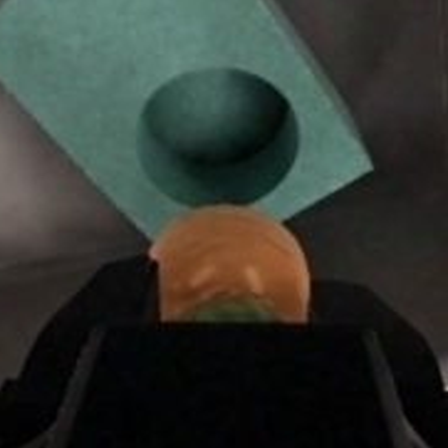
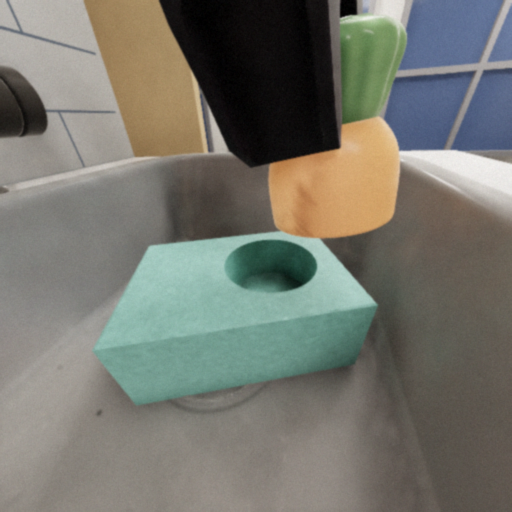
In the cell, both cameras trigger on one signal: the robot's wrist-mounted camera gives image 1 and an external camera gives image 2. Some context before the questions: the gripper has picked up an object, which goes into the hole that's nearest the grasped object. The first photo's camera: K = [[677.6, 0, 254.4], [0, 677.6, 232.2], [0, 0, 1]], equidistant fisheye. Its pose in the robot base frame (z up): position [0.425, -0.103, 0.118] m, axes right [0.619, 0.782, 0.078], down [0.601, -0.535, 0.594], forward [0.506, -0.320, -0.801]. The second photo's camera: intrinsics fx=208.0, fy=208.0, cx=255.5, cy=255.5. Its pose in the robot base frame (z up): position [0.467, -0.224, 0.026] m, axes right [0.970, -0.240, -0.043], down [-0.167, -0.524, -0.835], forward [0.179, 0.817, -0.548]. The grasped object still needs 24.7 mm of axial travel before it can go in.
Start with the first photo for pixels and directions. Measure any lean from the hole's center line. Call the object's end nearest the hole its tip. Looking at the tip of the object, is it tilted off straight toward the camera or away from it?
Away
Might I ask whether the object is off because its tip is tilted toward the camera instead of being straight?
No
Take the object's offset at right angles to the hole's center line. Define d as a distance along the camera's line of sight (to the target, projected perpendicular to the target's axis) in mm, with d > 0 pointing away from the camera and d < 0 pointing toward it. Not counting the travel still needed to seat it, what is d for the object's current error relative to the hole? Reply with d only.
22
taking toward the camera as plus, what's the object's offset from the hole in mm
-22 mm
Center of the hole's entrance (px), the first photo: (217, 142)
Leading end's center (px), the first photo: (225, 275)
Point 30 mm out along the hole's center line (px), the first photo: (221, 212)
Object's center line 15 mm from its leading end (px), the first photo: (228, 311)
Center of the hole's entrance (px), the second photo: (269, 261)
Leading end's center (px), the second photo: (328, 214)
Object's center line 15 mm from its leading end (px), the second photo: (327, 168)
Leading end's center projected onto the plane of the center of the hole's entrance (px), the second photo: (319, 271)
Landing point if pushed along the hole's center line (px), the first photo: (221, 214)
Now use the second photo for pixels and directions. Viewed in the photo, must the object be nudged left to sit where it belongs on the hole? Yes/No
Yes
